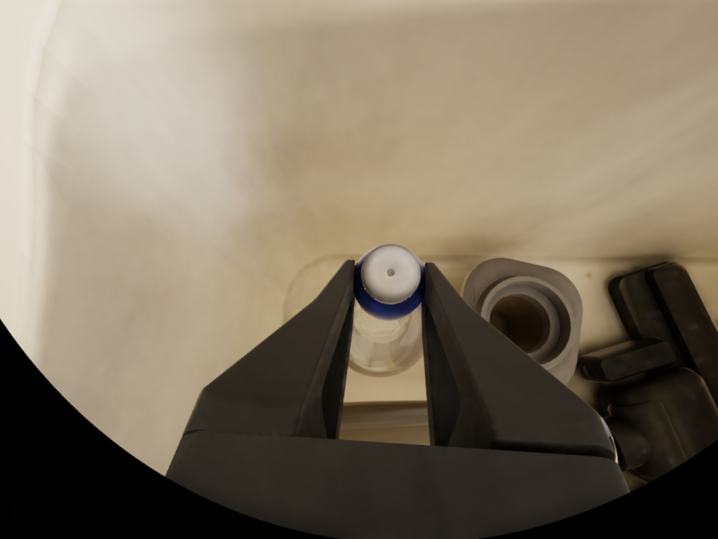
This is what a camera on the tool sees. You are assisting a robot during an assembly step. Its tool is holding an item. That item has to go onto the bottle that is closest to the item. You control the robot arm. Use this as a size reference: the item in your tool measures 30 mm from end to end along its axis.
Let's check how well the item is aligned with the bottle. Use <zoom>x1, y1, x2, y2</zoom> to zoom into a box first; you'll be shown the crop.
<zoom>300, 220, 490, 410</zoom>
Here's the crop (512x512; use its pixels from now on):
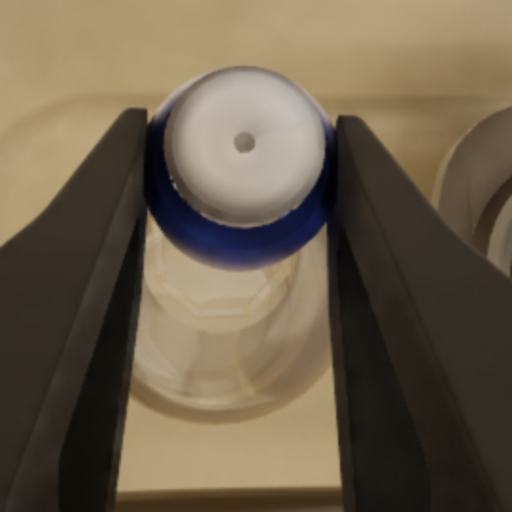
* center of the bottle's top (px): (221, 246)
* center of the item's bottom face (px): (237, 178)
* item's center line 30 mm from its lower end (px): (244, 142)
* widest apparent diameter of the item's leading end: 185 px
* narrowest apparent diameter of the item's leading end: 181 px
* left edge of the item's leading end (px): (145, 179)
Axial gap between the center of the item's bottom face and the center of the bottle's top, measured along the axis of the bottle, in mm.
Unclear when looking along the axis: probably 0 to 13 mm. A side view would help.
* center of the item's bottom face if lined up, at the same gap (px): (222, 243)
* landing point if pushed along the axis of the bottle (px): (236, 183)
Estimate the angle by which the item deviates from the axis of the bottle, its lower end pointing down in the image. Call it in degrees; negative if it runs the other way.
-2
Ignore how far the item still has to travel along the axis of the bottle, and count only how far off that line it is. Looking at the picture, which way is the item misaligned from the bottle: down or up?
Up
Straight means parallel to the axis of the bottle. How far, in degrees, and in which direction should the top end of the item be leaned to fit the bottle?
2° to the right
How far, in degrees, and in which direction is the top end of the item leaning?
2° to the left
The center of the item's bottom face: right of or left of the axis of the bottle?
right
